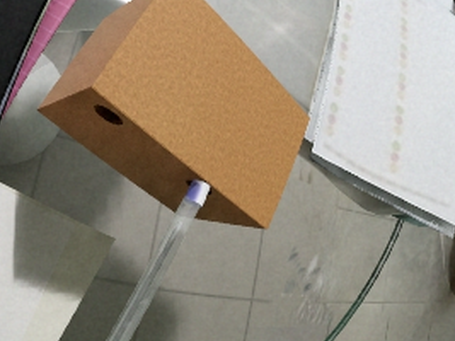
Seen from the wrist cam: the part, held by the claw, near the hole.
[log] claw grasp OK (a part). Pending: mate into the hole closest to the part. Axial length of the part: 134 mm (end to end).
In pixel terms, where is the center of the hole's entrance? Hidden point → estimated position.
(198, 187)

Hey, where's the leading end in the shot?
(201, 183)

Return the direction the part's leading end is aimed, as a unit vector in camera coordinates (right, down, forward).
[0.45, -0.79, 0.42]

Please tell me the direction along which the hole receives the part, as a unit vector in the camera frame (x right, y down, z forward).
[0.45, -0.80, 0.40]

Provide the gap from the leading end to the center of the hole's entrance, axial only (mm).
0.0

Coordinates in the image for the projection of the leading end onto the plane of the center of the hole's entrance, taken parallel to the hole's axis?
(201, 183)

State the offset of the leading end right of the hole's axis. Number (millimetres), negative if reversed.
0.2

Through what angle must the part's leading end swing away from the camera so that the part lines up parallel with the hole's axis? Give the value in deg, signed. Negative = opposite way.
-1

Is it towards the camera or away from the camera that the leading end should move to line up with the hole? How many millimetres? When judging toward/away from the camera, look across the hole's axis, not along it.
Unclear from this view: somewhere between 3.0 mm away and 14.0 mm away. A closer look or another angle would help.

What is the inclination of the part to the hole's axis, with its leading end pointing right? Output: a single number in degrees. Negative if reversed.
0

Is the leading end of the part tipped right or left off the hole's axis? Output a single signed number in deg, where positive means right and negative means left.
0
